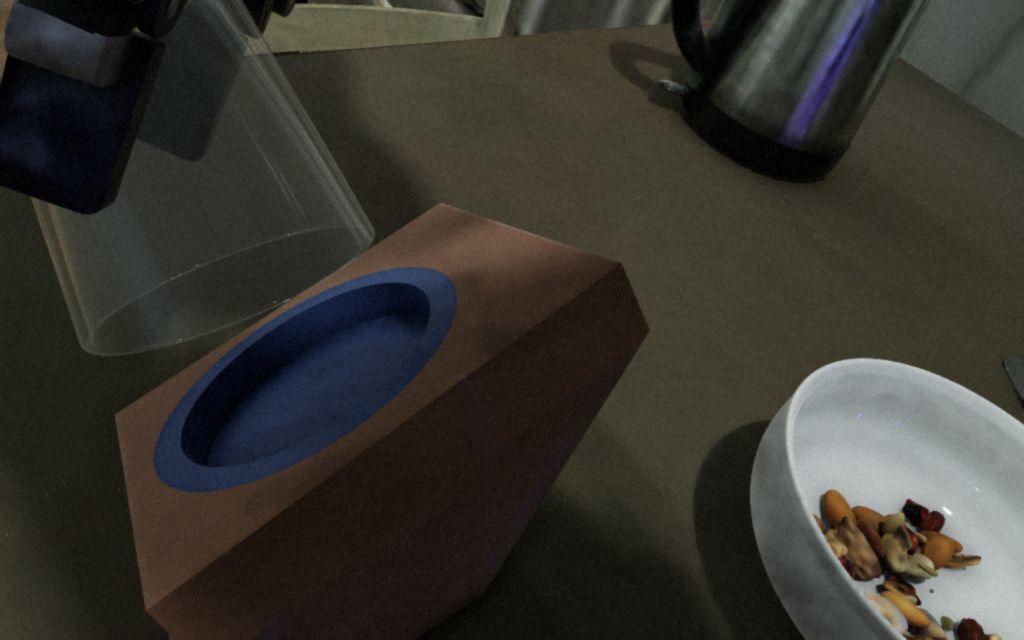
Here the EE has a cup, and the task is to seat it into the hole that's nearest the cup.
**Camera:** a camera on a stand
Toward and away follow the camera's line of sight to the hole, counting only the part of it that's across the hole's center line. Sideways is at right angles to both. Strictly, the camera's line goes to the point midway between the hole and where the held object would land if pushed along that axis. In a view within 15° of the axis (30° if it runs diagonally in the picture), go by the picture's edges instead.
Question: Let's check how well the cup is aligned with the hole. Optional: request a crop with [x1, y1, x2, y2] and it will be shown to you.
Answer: [0, 20, 590, 610]
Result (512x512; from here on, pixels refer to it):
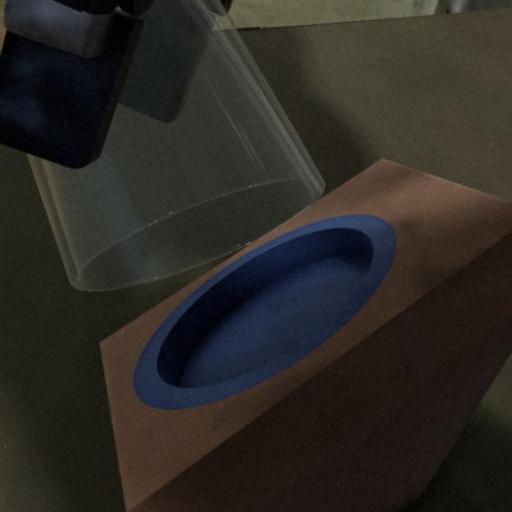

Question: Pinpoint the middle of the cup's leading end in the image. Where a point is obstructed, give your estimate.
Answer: [203, 228]

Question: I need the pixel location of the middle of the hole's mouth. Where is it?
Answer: [265, 299]

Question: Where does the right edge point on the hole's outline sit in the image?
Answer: [364, 233]

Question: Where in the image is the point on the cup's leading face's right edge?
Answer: [321, 180]

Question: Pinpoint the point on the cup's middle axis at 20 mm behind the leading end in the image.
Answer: [174, 165]

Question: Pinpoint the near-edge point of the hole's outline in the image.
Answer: [297, 344]

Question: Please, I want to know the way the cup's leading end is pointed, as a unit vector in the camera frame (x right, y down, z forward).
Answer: [0.28, 0.88, 0.37]

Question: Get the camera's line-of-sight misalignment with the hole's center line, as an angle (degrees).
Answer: 67

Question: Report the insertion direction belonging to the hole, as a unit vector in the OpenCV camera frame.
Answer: [0.41, 0.79, 0.47]

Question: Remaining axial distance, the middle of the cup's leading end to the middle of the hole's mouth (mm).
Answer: 30.6 mm

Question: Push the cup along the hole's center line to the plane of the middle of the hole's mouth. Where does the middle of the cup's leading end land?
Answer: [258, 306]

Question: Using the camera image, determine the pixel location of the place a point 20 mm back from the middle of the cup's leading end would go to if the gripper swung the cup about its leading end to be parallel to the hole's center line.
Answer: [163, 171]

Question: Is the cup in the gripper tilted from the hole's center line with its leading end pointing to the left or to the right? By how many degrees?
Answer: 10 degrees left

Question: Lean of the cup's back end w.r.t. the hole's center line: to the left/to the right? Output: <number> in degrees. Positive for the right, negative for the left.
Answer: 10

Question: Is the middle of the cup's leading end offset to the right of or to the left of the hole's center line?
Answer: Left

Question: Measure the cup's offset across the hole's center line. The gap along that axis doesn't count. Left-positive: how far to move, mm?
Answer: -3.0 mm

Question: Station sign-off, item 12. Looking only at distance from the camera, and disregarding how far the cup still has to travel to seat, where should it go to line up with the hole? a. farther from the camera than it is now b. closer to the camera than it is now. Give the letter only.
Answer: a

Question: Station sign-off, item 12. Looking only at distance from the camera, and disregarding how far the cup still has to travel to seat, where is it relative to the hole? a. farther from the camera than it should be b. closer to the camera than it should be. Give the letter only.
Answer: b

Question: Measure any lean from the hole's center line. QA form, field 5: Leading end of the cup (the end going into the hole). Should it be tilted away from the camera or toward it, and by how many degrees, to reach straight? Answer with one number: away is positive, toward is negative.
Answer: 3°

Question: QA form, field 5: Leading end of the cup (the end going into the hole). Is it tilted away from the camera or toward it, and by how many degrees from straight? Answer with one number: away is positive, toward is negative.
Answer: -3°
